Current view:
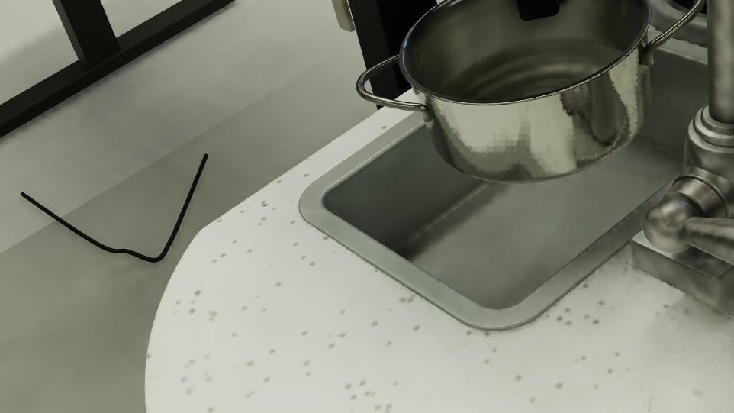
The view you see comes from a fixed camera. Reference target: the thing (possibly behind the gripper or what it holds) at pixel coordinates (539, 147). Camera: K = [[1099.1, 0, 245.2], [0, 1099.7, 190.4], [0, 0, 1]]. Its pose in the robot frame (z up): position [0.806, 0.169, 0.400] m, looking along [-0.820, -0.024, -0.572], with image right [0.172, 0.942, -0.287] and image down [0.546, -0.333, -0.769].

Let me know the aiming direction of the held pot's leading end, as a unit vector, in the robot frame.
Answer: [0.01, 0.03, -1.00]
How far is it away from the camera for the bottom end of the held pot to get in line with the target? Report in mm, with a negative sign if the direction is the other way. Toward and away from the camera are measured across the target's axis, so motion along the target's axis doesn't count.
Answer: 22
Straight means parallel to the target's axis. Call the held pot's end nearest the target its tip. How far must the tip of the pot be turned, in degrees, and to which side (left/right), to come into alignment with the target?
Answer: 2 degrees, left
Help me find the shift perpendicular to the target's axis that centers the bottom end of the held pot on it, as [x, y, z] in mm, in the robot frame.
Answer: [-21.3, 4.4, 0.0]
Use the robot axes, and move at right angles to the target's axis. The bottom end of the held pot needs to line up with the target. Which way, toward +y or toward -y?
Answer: +y
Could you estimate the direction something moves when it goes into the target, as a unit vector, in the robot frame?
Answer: [0.00, 0.00, -1.00]
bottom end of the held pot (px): (539, 124)
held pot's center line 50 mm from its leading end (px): (524, 48)
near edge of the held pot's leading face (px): (549, 182)
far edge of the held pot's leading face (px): (531, 73)
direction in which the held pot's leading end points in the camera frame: [0.31, 0.76, 0.57]
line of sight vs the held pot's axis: 54 degrees
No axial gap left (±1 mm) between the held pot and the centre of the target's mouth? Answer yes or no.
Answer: no
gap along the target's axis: 32 mm
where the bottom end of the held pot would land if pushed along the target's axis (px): (547, 168)
